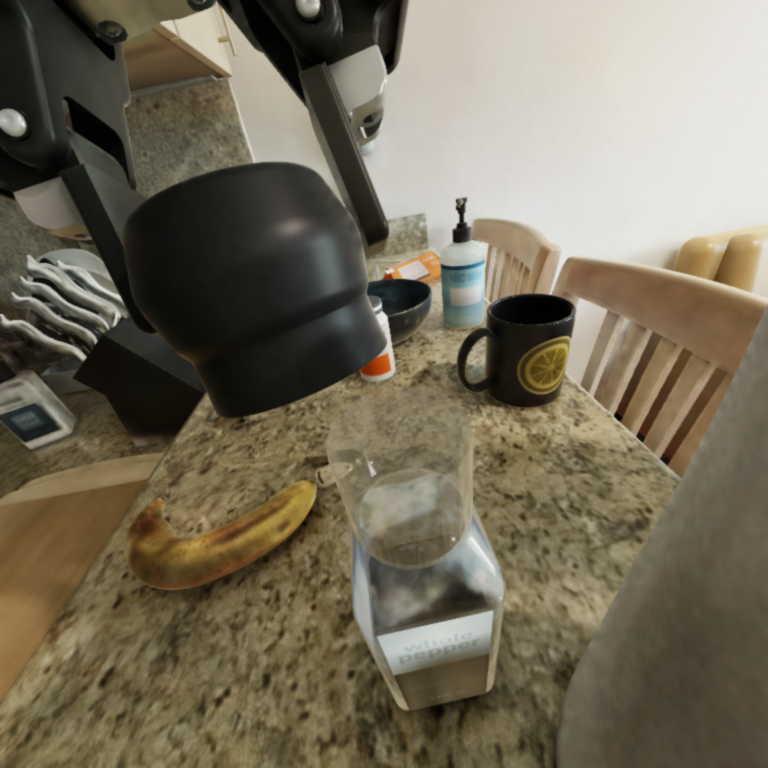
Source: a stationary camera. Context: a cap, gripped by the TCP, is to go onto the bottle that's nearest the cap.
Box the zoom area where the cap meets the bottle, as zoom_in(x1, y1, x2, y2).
zoom_in(100, 220, 530, 650)
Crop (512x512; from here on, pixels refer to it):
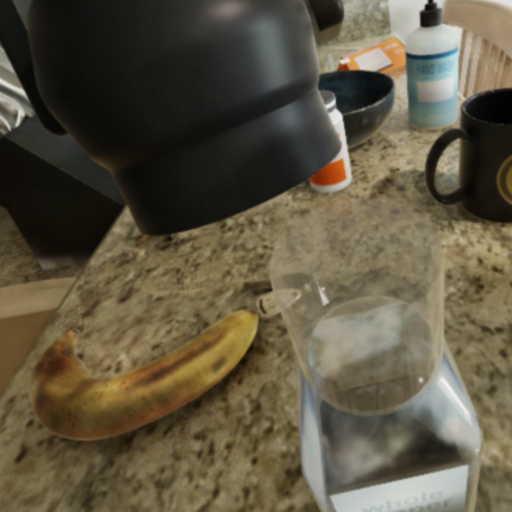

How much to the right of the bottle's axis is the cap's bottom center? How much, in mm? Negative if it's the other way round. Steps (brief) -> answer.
Bottom at x=244, y=180, bottle at x=353, y=247
Gap along the axis ≈ 22.4 mm
Pushed straight on, it lands at x=269, y=252
Its miss has a component of 82.7 px to the left
Scale that way ≈ 3.92 px/mm
Offset = 82.7 / 3.92 = 21.1 mm
Final answer: -21.1

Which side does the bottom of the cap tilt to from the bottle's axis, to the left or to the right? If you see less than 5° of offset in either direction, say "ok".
right

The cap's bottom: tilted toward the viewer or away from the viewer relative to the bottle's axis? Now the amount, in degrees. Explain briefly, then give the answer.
If it were straight, the cap would be seen about 62° from end-on
It's seen about 78° from end-on
Its tail end leans 78 - 62 = 16° away from the viewer, so its bottom points toward the viewer
Final answer: 16° toward

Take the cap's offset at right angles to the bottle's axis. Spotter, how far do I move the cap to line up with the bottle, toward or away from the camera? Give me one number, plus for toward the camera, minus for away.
+6.9 mm

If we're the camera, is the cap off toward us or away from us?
away from us

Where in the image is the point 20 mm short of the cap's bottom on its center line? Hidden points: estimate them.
x=204, y=95

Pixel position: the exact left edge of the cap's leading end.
x=144, y=219

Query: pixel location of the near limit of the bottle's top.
x=380, y=313

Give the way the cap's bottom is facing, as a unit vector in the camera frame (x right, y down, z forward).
[0.33, 0.88, 0.33]

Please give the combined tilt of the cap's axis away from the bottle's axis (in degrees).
17
